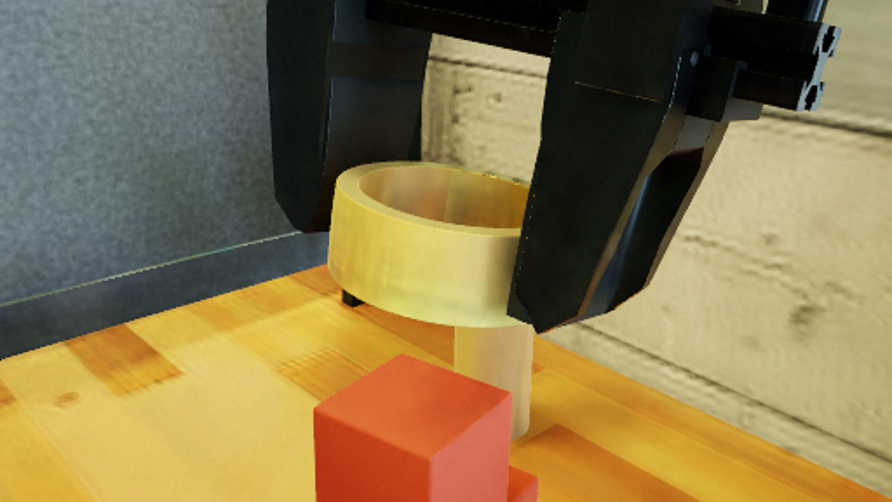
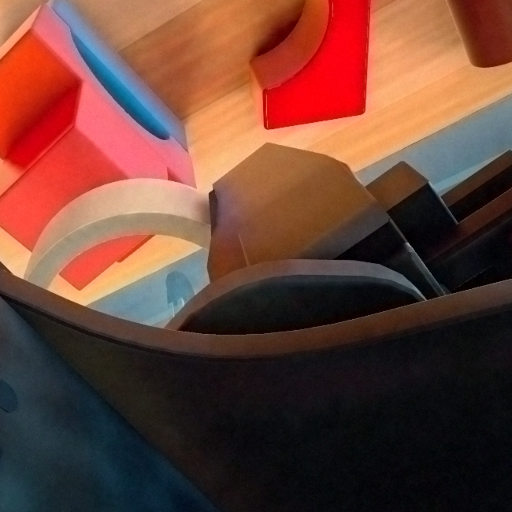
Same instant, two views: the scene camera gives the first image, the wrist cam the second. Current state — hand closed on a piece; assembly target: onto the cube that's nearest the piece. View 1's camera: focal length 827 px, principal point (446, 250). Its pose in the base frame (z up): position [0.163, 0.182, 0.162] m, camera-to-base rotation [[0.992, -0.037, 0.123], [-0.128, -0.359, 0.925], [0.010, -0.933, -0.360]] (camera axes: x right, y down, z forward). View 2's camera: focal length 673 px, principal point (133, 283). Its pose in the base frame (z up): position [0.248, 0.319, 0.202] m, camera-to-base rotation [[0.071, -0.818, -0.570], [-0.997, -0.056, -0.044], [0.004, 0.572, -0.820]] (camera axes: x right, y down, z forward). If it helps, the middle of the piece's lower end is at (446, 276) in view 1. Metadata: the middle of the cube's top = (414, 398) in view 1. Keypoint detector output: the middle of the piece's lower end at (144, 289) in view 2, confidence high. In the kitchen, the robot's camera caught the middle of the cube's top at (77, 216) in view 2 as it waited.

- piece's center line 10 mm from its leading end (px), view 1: (454, 221)
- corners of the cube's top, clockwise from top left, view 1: (310, 407), (401, 350), (514, 390), (430, 459)
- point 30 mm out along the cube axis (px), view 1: (414, 260)
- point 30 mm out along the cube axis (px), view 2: (66, 297)
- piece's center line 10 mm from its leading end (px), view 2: (145, 318)
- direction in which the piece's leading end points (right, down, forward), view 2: [0.00, -0.46, 0.89]
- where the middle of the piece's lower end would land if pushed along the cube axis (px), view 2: (141, 202)
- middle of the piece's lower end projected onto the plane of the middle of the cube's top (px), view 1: (444, 435)
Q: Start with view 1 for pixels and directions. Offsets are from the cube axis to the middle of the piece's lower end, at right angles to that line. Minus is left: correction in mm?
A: -6 mm
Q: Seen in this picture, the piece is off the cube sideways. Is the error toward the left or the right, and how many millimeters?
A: Toward the right, 6 mm
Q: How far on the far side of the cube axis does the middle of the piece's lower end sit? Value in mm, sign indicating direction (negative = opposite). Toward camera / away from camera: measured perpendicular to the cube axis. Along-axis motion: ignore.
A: -13
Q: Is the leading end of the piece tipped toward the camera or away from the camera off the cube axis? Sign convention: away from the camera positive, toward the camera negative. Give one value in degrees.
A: -1
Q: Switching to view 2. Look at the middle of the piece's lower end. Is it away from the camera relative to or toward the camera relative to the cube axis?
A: toward
